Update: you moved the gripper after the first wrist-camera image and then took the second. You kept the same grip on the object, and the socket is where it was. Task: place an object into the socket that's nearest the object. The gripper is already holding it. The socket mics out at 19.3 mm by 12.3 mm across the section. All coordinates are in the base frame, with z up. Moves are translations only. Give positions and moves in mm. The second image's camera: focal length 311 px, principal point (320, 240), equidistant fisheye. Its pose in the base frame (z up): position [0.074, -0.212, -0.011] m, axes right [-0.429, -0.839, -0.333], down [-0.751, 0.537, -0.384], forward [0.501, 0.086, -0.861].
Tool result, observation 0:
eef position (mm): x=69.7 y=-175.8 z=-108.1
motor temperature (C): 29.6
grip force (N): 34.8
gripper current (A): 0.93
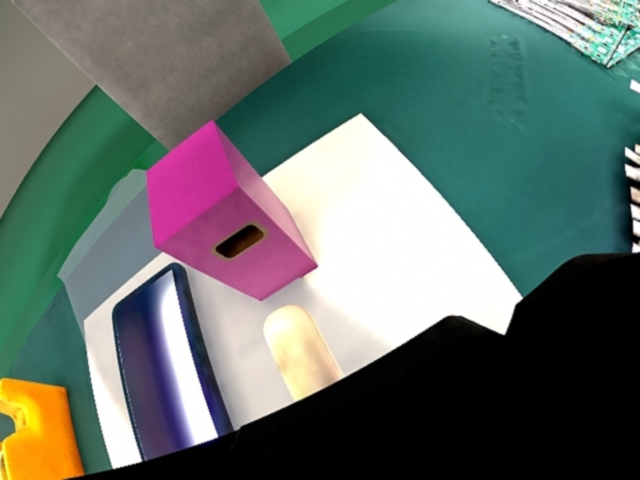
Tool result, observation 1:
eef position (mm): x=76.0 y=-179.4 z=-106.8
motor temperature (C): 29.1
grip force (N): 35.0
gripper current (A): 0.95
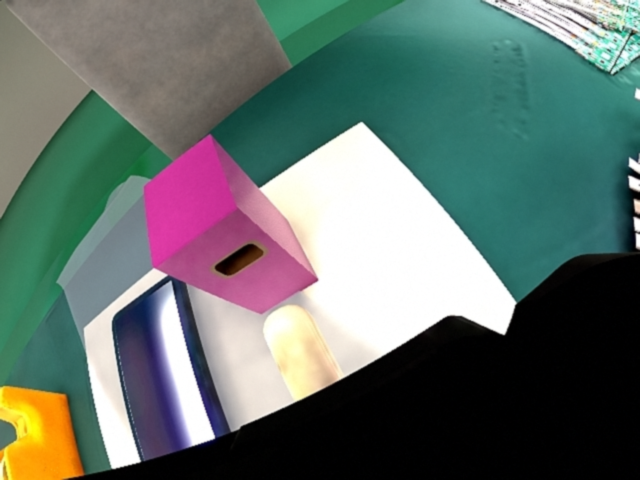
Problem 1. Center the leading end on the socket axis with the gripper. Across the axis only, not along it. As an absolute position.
x=76.0 y=-171.0 z=-108.0

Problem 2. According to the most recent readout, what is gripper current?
0.95 A

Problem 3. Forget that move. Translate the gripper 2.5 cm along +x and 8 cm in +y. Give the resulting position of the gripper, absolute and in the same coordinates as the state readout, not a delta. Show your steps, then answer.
Now at x=76.0 y=-179.4 z=-106.8
Move by x=25.0 y=80.0 z=0.0
x: 76.0 + 25.0 = 101.0
y: -179.4 + 80.0 = -99.4
z: -106.8 + 0.0 = -106.8
So: x=101.0 y=-99.4 z=-106.8

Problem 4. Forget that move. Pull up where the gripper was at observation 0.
x=69.7 y=-175.8 z=-108.1
